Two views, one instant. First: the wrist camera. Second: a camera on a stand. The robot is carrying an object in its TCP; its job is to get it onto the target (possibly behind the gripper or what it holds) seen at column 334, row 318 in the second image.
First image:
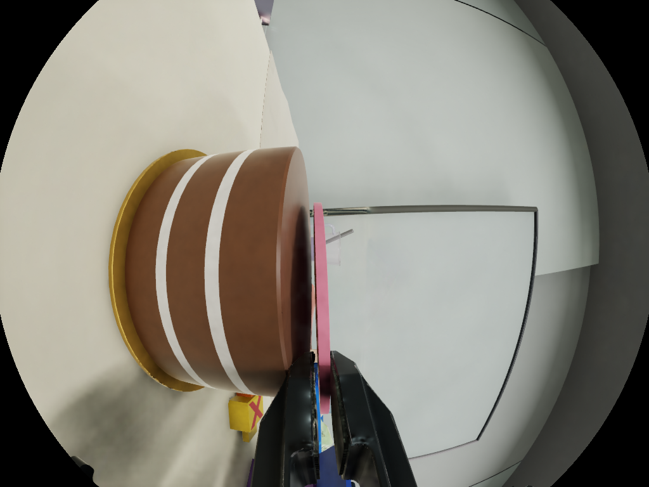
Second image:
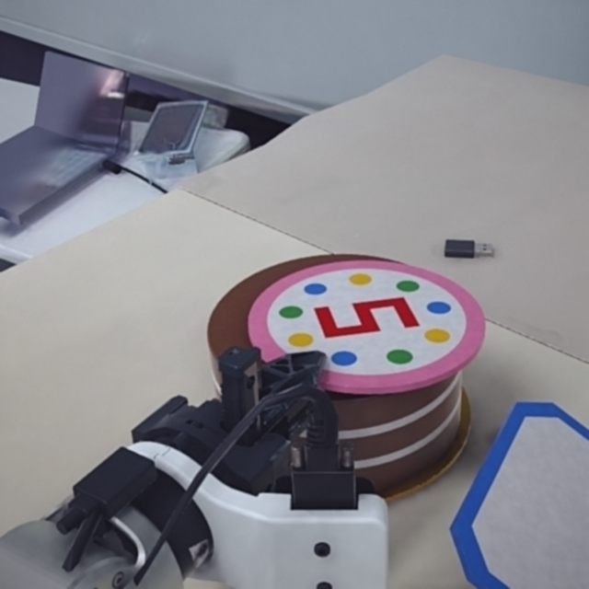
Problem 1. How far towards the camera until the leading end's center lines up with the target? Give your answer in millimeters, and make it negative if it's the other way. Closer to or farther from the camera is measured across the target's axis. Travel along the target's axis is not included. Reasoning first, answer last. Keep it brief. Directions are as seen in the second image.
The second image: leading end at [365, 323], target at [334, 318]
The first image: leading end at [315, 308], target at [304, 272]
Let g be the gap along the axis, d the offset away from the second image's camera, and s the offset to the right in the second image
s ≈ 16.8 mm
In the second image it looks -3.2 mm out along the axis: 0.82 g + 0.57 d - 0.01 s = -3.2
In the first image it looks 21.7 mm across the axis (down is positive): -0.78 d + 0.63 s = 21.7
Solving: g = 6.2 mm, d = -14.3 mm
Final answer: -14.3

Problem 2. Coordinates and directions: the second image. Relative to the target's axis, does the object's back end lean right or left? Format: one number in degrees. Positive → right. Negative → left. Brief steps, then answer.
Leading end at [365, 323]
10 mm back along its center line: [366, 307]
If it were straight, that would be at [365, 307]
The difference has a component of 0.7 px right
At about 1.92 px/mm, that's 0.7 / 1.92 = 0.4 mm
Its back end leans asin(0.4 / 10) = 2° that way, so its leading end points left
Final answer: +2

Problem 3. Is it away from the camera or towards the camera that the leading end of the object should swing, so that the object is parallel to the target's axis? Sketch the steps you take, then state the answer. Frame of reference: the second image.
Leading end at [365, 323]
10 mm back along its center line: [366, 307]
If it were straight, that would be at [365, 307]
The difference has a component of 0.5 px away from the camera
At about 1.08 px/mm, that's 0.5 / 1.08 = 0.5 mm
Its back end leans asin(0.5 / 10) = 3° that way, so its leading end points towards the camera
Final answer: away

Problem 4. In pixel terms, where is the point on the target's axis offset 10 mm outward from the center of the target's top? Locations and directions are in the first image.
[321, 272]

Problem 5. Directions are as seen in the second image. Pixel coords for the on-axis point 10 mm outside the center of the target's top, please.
[333, 303]

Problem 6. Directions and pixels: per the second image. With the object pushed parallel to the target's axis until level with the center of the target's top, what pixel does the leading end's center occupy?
[366, 333]

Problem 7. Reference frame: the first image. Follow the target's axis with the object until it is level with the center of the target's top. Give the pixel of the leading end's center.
[305, 308]

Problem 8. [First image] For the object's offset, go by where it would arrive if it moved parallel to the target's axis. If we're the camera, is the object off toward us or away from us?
away from us

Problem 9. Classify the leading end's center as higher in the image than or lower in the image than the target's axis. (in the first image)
lower

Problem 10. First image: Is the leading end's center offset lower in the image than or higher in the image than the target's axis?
lower
